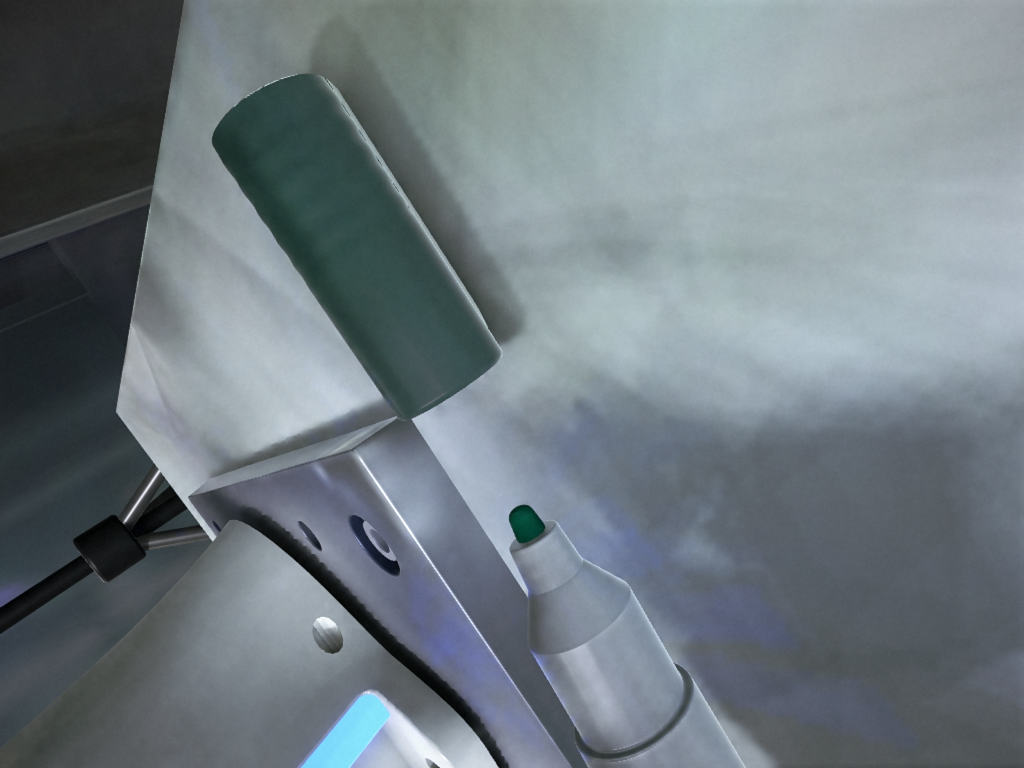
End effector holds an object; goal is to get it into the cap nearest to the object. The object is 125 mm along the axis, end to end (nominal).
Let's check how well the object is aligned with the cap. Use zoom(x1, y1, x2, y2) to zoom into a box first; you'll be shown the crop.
zoom(230, 230, 690, 690)
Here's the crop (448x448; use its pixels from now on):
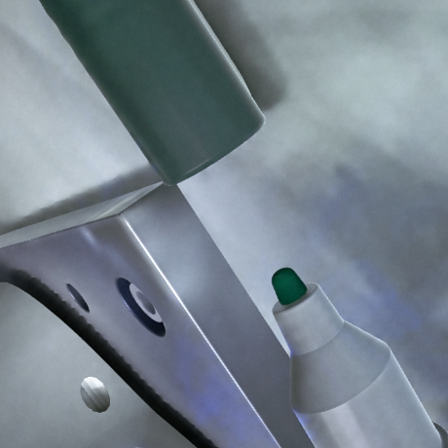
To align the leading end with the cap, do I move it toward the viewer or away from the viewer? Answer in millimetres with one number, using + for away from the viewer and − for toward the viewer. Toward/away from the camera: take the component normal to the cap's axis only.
+10
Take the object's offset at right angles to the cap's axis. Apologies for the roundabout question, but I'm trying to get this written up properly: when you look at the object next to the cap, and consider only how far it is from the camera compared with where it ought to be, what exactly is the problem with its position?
It's too close to the camera
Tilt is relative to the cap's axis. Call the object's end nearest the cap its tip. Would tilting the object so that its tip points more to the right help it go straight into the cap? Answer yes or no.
no
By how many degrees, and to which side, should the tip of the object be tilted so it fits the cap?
4° to the left
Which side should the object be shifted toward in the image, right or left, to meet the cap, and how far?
Right, 2 mm
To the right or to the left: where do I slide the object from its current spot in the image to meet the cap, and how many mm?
To the right, 2 mm
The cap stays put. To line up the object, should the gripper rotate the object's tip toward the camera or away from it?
Rotate the tip 5° toward the camera.
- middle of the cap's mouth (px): [216, 153]
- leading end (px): [278, 270]
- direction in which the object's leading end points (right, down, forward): [-0.49, -0.87, -0.07]
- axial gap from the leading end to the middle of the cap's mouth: 16 mm
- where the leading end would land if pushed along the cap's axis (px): [210, 167]
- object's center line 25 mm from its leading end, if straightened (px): [376, 417]
